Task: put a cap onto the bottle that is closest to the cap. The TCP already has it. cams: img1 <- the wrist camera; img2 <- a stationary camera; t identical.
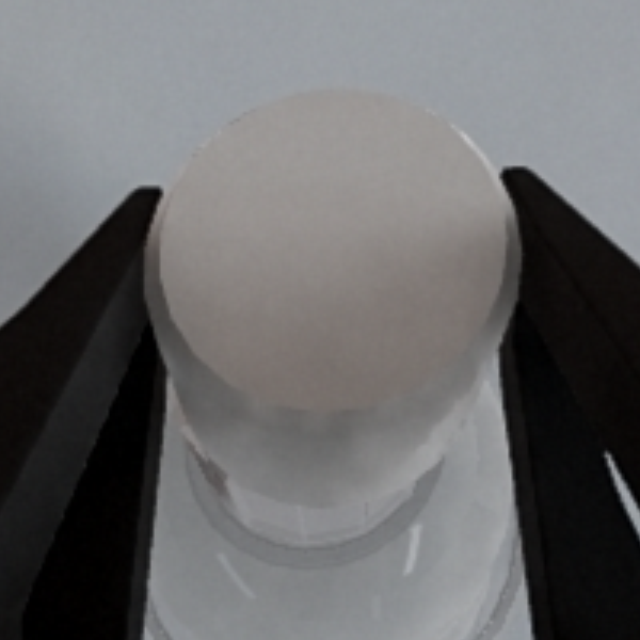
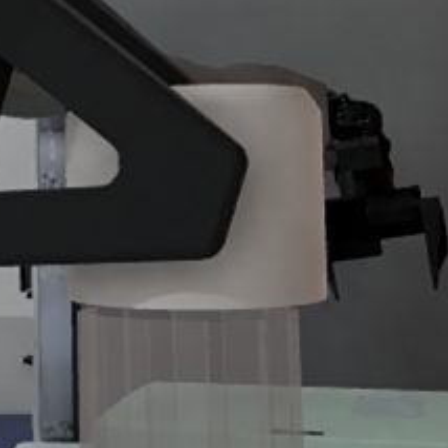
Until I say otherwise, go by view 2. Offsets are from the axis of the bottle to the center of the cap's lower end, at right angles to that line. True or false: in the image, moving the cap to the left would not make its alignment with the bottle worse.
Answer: True
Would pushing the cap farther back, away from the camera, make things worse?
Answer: No
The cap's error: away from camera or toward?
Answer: Toward the camera.
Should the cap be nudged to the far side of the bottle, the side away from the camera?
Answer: Yes
